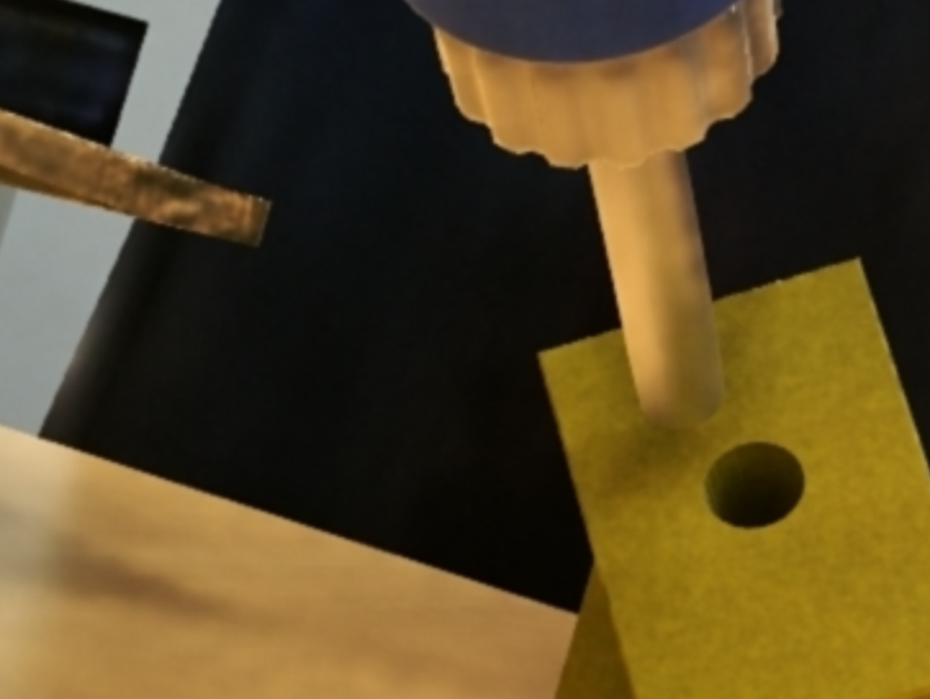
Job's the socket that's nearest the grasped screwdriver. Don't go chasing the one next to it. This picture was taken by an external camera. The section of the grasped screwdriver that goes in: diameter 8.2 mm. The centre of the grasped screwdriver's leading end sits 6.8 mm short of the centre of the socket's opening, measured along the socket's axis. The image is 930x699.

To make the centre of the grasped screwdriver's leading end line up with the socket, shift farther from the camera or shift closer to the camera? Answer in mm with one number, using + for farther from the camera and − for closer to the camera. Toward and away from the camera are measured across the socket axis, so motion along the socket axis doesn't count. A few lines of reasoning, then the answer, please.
Leading end at (682, 394), socket at (754, 485)
Gap along the axis ≈ 6.8 mm
Pushed straight in, it lands at (693, 432)
Its miss has a component of 66.8 px farther from the camera
Scale that way ≈ 9.37 px/mm
Offset = 66.8 / 9.37 = 7.1 mm
Answer: -7.1
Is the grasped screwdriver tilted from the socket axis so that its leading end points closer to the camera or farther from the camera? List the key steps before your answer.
If it were straight, the grasped screwdriver would be seen about 32° from end-on
It's seen about 34° from end-on
Its tail end leans 34 - 32 = 2° farther from the camera, so its leading end points closer to the camera
Answer: closer
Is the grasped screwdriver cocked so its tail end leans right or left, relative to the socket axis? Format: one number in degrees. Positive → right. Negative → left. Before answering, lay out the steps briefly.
Leading end at (682, 394)
50 mm back along its center line: (618, 57)
If it were straight, that would be at (590, 78)
The difference has a component of 32.7 px right
At about 12.25 px/mm, that's 32.7 / 12.25 = 2.7 mm
Its tail end leans asin(2.7 / 50) = 3° that way, so its leading end points left
Answer: 3
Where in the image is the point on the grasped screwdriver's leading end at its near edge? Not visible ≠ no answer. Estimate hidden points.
(691, 429)
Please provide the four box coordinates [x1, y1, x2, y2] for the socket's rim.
[704, 441, 804, 528]
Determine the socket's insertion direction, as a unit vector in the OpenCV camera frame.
[0.16, 0.54, 0.83]
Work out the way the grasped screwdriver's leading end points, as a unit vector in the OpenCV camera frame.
[0.11, 0.57, 0.81]
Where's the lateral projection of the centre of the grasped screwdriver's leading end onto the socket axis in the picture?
(743, 446)
